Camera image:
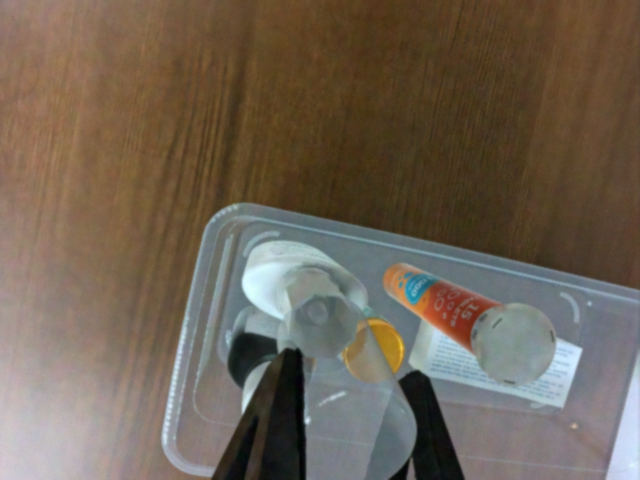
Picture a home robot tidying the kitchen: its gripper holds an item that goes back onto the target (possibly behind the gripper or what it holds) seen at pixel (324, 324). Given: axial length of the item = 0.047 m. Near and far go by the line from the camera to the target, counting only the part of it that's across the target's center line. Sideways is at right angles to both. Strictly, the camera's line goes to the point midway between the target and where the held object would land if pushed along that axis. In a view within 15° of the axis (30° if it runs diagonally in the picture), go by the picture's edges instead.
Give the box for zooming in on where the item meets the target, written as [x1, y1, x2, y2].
[200, 250, 420, 470]
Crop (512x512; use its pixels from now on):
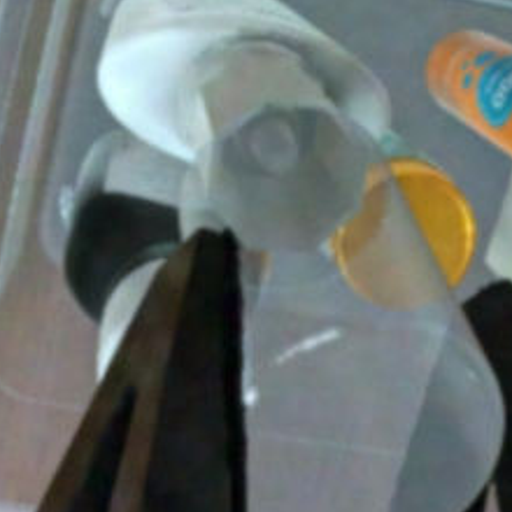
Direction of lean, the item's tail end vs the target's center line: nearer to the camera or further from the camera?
further
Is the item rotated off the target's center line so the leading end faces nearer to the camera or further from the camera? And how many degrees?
nearer, 11°
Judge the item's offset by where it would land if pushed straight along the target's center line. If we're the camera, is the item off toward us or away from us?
away from us
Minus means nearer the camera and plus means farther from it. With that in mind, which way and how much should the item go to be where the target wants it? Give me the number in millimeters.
-1 mm
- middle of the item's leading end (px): (286, 201)
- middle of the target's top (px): (288, 174)
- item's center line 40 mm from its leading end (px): (348, 405)
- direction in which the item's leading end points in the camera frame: [-0.15, -0.30, 0.94]
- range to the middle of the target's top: 14.0 cm
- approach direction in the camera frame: [-0.15, -0.09, 0.98]
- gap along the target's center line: 6 mm
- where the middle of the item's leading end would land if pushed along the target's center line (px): (281, 188)
